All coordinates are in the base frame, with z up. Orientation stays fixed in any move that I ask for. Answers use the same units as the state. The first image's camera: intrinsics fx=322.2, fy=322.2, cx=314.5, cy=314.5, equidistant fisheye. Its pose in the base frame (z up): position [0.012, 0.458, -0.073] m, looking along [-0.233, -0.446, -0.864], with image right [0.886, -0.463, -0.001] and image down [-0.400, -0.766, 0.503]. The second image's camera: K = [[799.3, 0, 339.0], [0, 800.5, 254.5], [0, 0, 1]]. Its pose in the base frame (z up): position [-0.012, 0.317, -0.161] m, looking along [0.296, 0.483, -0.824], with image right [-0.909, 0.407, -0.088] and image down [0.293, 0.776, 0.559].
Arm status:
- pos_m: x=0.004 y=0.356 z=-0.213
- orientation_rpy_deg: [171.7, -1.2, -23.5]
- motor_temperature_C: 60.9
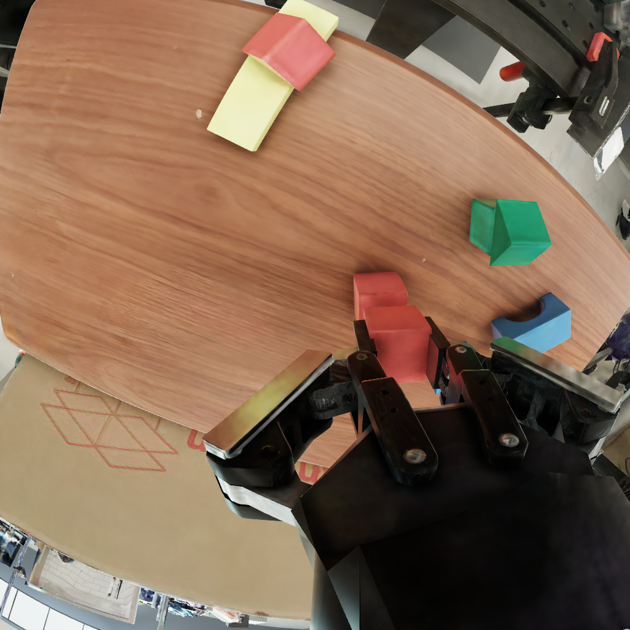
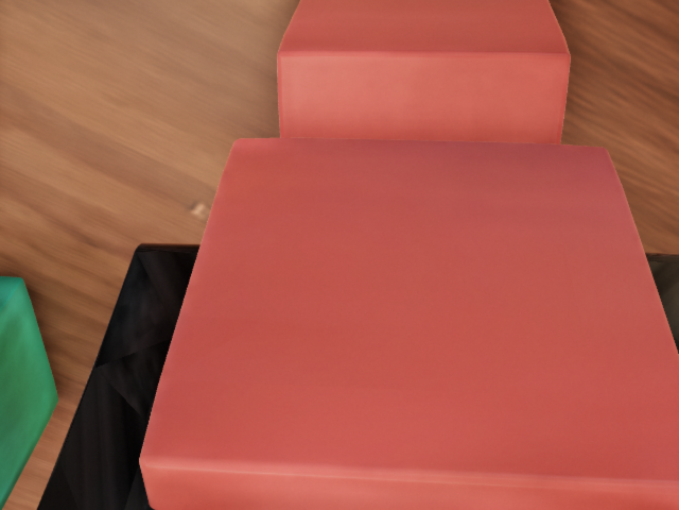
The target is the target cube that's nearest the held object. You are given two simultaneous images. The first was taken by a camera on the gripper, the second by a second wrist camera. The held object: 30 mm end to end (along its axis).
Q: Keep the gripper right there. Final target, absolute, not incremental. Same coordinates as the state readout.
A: x=0.004 y=0.356 z=-0.213
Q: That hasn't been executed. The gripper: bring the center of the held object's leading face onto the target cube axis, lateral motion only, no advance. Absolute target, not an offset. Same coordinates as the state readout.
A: x=0.004 y=0.356 z=-0.213
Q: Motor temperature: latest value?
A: 60.9 C
